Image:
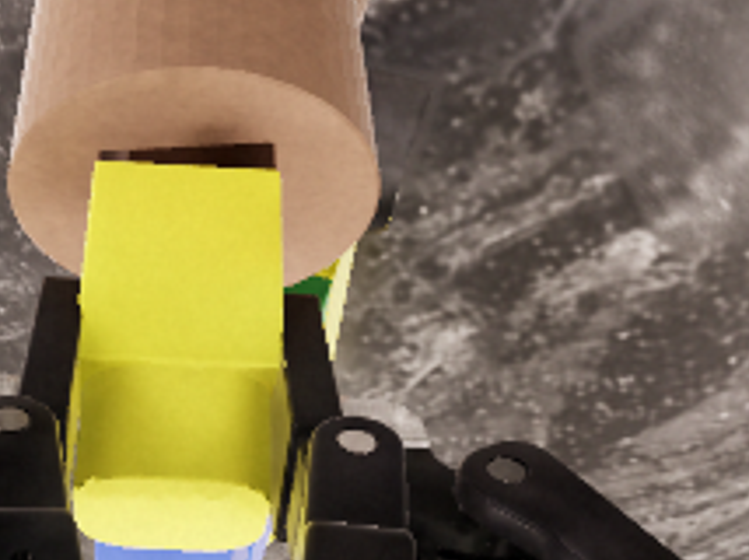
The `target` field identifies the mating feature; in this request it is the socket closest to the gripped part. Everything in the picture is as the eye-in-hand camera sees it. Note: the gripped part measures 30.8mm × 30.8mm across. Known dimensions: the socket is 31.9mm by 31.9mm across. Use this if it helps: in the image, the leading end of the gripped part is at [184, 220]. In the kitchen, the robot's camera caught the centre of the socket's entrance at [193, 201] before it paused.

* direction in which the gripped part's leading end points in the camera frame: [0.02, -0.72, 0.70]
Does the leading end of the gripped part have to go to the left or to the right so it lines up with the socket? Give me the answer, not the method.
right
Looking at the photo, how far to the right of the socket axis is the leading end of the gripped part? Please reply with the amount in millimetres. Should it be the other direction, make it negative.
-2
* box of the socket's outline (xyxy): [97, 141, 280, 254]
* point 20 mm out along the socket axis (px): [193, 289]
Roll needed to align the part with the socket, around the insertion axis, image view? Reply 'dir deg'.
ccw 8
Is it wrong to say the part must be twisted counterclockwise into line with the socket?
No
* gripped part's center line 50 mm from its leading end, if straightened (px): [181, 482]
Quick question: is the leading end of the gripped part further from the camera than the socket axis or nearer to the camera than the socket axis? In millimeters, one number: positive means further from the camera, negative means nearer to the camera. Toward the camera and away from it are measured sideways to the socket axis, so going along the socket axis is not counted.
-10
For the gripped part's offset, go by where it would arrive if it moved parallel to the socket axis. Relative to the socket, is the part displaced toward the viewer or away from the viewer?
Toward the viewer
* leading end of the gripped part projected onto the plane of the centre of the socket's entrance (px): [185, 166]
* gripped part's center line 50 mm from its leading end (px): [172, 483]
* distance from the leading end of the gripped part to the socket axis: 10 mm
